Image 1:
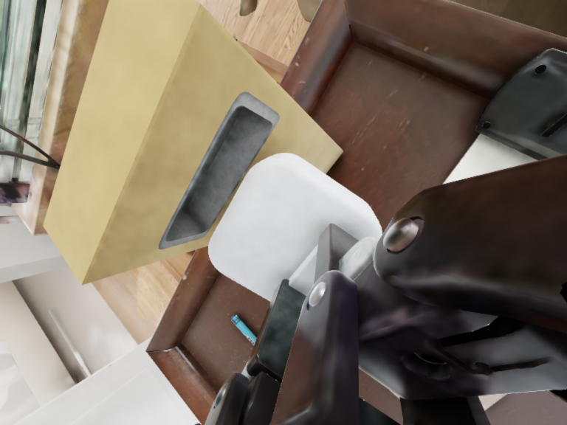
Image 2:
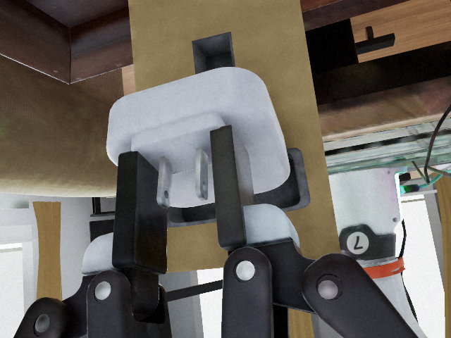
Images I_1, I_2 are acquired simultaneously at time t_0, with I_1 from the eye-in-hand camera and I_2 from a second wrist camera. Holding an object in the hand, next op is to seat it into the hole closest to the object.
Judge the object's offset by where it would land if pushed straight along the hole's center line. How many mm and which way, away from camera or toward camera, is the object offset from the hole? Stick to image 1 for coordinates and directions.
4 mm away from the camera.

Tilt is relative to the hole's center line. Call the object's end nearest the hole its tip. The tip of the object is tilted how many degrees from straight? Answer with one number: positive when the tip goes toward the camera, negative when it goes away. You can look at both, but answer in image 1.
+16°

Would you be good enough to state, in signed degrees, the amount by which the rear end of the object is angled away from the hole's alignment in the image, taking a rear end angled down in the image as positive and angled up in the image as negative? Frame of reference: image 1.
-11°

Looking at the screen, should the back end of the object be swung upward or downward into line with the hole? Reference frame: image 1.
downward
